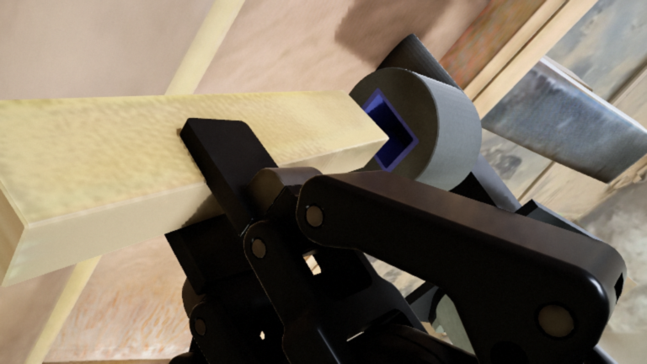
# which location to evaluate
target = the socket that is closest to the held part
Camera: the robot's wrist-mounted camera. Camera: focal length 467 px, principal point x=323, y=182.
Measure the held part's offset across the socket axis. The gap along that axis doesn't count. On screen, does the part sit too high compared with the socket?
No
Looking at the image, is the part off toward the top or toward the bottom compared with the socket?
It's off toward the bottom of the image.
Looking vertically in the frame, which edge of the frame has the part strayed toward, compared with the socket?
The bottom edge
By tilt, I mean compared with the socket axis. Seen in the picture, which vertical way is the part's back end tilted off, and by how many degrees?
Down, 9°
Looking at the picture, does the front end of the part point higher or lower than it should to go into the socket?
higher
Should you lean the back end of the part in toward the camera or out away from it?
away
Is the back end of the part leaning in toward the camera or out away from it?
toward
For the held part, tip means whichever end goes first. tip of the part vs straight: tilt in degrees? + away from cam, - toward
+14°
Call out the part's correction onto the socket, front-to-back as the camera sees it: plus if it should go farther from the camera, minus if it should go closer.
+4.6 mm
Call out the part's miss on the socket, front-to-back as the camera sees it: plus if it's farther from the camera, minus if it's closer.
-4.6 mm
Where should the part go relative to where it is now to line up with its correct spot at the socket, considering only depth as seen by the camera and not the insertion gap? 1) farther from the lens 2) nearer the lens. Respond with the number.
1
